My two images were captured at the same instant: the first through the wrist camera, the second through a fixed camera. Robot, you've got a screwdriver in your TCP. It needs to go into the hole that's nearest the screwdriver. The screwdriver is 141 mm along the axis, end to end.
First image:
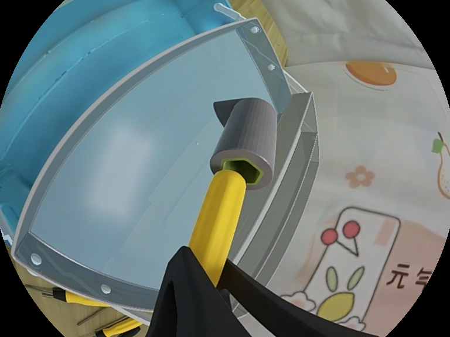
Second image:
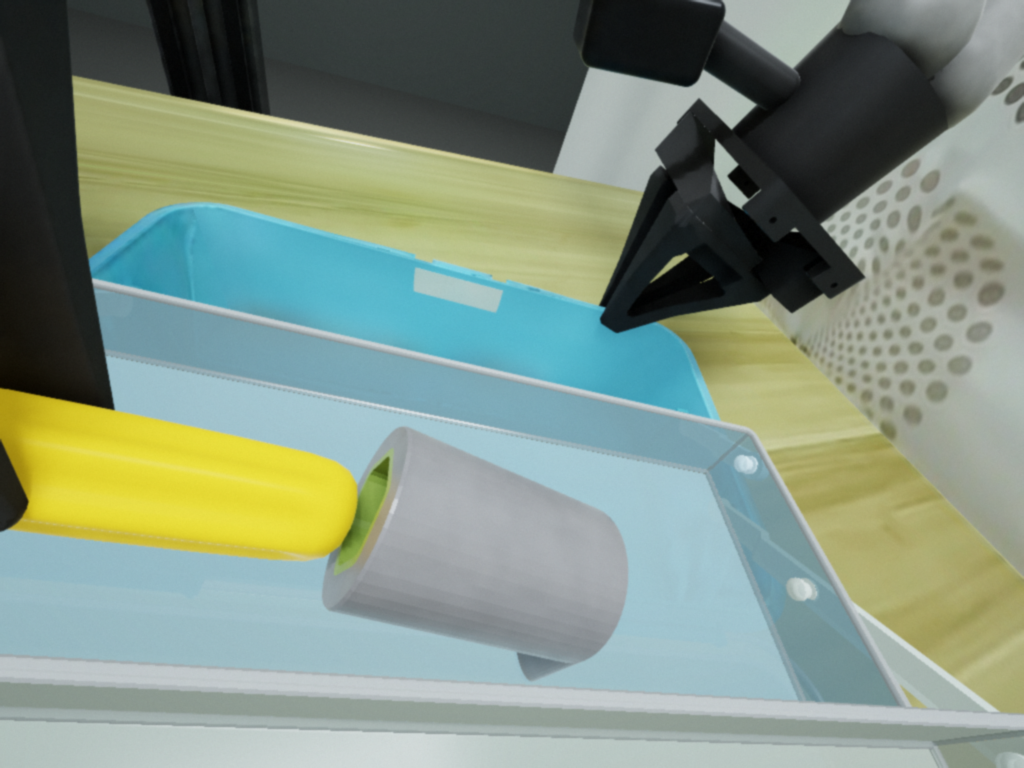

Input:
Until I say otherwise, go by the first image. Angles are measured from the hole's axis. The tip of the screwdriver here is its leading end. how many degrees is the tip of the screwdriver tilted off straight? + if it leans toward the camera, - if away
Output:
+8°
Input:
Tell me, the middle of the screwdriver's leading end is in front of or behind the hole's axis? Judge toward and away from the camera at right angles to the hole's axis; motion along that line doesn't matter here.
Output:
Behind
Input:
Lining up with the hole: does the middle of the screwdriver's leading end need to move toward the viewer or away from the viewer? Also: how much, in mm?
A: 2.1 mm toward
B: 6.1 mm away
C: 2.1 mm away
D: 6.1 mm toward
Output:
A
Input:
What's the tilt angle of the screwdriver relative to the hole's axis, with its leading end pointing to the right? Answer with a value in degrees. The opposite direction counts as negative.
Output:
0
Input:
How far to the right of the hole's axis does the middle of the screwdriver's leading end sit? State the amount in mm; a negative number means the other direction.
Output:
-4.0
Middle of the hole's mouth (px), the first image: (240, 172)
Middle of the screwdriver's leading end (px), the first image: (231, 174)
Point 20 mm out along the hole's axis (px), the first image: (230, 209)
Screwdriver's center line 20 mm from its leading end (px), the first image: (219, 211)
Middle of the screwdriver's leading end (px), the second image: (351, 514)
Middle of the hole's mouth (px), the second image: (364, 508)
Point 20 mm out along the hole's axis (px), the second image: (244, 469)
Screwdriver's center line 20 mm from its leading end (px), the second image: (227, 494)
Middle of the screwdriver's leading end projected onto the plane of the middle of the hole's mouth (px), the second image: (355, 516)
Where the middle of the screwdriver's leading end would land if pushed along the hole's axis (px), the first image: (232, 173)
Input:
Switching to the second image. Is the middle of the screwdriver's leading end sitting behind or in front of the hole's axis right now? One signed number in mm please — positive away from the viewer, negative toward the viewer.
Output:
4.3
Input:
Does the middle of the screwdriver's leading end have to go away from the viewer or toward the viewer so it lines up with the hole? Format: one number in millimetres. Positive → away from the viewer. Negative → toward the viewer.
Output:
-4.3
